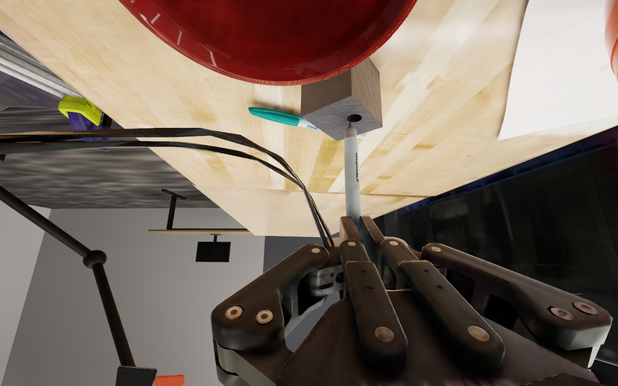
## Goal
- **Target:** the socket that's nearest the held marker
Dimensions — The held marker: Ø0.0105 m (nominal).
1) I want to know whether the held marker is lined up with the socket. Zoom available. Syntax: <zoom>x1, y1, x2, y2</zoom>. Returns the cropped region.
<zoom>320, 80, 420, 180</zoom>
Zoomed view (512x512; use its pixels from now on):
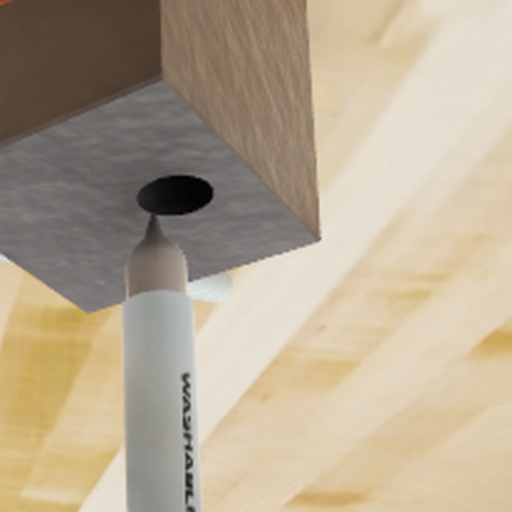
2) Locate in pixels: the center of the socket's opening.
(175, 196)
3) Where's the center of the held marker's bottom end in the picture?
(153, 214)
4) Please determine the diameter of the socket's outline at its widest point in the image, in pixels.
77 px
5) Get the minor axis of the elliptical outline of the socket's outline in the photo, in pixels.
40 px
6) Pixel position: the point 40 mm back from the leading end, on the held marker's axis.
(162, 472)
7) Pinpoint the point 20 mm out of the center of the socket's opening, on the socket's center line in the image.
(179, 321)
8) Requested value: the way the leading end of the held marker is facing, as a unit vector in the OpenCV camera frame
[0.01, -0.97, 0.23]
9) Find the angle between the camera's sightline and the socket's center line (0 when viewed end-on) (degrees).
59°
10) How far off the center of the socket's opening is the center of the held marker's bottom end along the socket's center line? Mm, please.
1.6 mm
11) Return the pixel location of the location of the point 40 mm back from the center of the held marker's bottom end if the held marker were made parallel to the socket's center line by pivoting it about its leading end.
(160, 471)
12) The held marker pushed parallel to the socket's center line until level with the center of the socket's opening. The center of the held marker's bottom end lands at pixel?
(153, 205)
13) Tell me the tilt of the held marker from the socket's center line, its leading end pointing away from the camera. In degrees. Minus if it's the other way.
-1
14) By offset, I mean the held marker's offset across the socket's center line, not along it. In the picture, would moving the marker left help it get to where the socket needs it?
No
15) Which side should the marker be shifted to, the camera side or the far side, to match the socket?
The camera side, 2.0 mm.
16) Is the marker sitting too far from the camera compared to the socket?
Yes
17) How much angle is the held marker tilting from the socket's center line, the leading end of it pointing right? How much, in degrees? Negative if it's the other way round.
0
